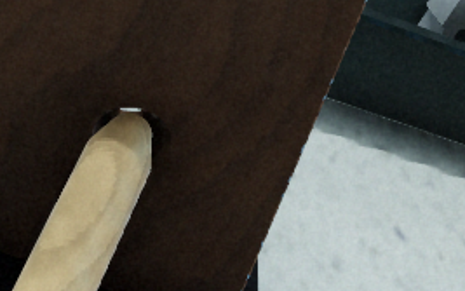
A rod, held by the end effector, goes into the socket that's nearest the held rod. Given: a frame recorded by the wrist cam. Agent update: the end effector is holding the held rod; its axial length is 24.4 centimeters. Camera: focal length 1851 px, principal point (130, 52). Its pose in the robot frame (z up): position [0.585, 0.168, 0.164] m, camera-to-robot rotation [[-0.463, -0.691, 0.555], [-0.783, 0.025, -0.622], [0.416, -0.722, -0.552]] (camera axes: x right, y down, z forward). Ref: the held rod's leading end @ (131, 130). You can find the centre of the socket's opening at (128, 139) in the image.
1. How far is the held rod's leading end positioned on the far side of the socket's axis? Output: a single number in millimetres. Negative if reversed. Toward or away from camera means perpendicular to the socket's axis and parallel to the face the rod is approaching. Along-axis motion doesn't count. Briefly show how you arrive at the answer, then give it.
Leading end at (131, 130), socket at (128, 139)
Gap along the axis ≈ 2.0 mm
Pushed straight in, it lands at (132, 119)
Its miss has a component of 20.2 px toward the camera
Scale that way ≈ 6.54 px/mm
Offset = 20.2 / 6.54 = 3.1 mm
So: -3.1

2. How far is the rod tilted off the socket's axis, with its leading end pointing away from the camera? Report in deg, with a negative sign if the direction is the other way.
+3

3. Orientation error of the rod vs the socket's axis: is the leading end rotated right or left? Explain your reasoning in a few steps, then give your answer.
Leading end at (131, 130)
20 mm back along its center line: (82, 232)
If it were straight, that would be at (123, 245)
The difference has a component of 42.1 px left
At about 9.18 px/mm, that's 42.1 / 9.18 = 4.6 mm
Its back end leans asin(4.6 / 20) = 13° that way, so its leading end points right
So: right

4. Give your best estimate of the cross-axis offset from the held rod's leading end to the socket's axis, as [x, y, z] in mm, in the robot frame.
[-0.5, -0.8, -3.0]

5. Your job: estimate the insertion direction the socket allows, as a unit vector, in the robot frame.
[0.84, -0.55, 0.00]

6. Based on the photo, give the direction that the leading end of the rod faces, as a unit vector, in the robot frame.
[0.69, -0.72, 0.04]
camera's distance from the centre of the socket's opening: 22.2 cm
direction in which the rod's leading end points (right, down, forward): [0.27, -0.52, 0.81]
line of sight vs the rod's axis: 38°
